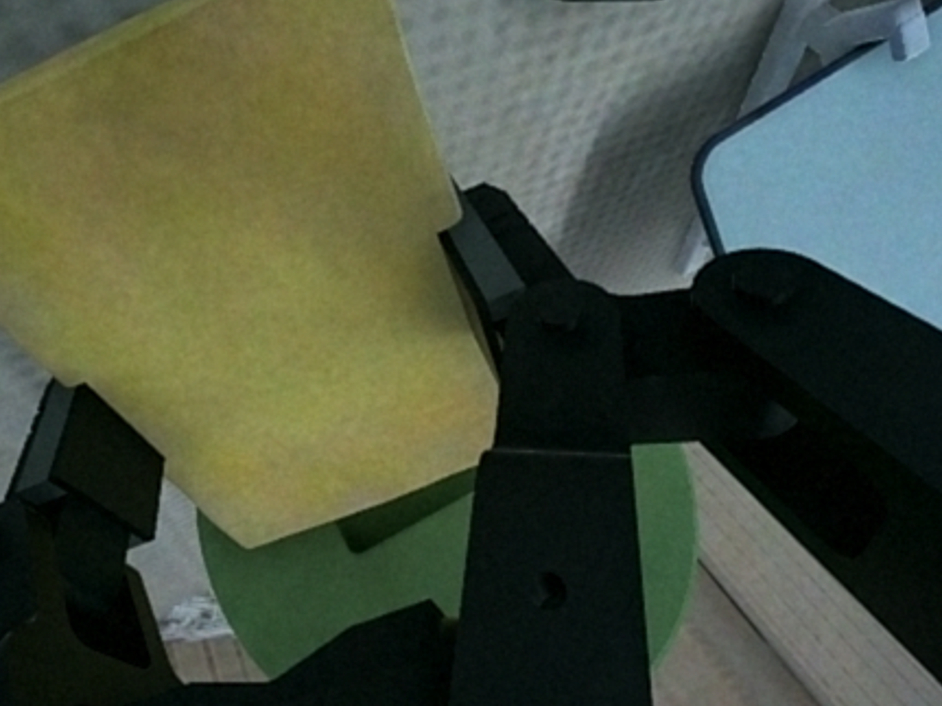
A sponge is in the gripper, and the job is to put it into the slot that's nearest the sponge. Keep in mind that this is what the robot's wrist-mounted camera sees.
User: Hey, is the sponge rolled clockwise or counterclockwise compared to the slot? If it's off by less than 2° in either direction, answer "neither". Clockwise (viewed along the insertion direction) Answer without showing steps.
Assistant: clockwise
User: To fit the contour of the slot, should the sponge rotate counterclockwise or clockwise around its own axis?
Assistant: counterclockwise
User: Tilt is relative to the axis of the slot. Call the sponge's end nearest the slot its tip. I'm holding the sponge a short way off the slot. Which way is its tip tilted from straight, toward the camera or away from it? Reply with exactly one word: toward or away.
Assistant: toward
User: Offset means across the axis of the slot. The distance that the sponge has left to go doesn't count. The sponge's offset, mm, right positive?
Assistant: -16.3 mm
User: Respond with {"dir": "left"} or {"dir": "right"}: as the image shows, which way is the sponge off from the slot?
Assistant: {"dir": "left"}
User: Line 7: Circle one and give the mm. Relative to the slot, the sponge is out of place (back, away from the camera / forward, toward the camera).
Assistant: Forward, toward the camera, 13.4 mm
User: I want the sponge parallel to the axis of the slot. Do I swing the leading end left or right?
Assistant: left
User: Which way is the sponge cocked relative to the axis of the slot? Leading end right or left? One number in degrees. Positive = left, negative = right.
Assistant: -21.6
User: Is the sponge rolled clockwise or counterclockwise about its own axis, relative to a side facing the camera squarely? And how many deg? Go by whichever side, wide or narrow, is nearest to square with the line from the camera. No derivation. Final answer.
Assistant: 16.2° clockwise
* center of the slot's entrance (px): [439, 447]
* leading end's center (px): [376, 453]
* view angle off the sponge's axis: 40.0°
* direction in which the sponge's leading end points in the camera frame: [0.36, 0.72, 0.59]
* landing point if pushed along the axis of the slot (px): [377, 485]
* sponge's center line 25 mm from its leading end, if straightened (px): [375, 407]
